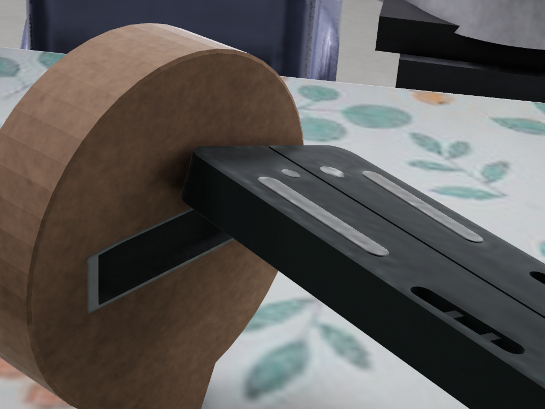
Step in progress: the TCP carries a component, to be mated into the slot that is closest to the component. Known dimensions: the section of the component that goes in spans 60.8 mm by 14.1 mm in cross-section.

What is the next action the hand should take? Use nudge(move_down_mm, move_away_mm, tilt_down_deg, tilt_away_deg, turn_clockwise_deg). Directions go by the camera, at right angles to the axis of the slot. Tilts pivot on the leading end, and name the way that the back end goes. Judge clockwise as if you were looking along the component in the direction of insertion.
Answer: nudge(27.2, -10.5, -7, 7, -13)
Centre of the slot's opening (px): (183, 238)
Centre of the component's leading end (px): (259, 167)
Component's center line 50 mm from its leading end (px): (385, 247)
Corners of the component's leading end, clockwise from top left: (190, 146), (333, 144), (320, 186), (178, 193)
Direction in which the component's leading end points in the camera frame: [-0.64, -0.43, 0.63]
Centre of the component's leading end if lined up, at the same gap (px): (198, 246)
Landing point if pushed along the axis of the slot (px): (244, 160)
